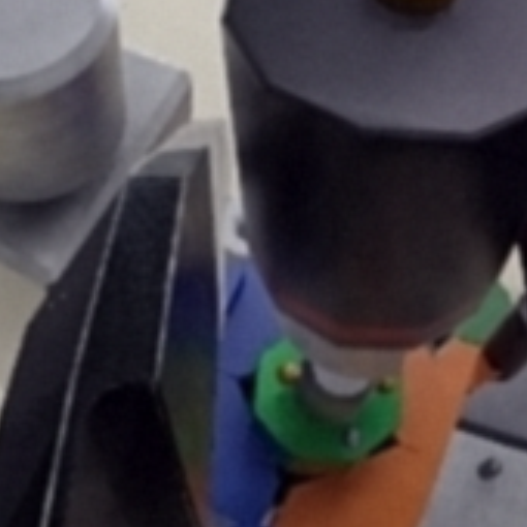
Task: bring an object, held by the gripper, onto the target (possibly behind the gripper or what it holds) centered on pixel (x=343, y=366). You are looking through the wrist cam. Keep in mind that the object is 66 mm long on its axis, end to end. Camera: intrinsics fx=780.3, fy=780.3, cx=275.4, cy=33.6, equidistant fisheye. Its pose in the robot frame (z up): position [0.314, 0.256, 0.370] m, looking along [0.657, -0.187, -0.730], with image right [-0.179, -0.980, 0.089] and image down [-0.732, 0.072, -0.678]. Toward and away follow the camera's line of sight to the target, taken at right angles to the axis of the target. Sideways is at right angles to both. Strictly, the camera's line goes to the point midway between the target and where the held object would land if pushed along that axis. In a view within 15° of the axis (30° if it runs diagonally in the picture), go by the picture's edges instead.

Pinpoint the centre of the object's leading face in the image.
(369, 288)
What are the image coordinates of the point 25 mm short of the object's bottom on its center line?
(383, 204)
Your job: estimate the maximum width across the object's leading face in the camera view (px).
195 px
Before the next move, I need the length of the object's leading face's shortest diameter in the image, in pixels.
174 px
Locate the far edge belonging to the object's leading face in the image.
(405, 213)
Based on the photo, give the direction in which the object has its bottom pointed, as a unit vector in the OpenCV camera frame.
[0.03, 0.70, 0.72]
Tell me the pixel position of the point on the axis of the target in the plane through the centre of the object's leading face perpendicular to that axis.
(375, 302)
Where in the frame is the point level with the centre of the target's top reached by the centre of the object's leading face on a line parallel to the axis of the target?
(338, 354)
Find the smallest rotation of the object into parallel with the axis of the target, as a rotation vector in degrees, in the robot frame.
[7, -2, 0]
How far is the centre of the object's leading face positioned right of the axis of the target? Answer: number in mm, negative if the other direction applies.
-1.8
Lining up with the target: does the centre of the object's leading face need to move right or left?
Right
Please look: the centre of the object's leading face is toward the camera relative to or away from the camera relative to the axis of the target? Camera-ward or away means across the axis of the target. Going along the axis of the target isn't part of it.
Away
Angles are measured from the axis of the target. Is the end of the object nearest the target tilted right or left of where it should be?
right
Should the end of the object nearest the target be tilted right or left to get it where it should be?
left
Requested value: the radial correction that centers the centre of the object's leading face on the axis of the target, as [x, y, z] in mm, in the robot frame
[-2.4, -0.4, 0.0]
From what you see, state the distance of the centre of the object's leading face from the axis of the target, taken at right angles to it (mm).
2.4 mm
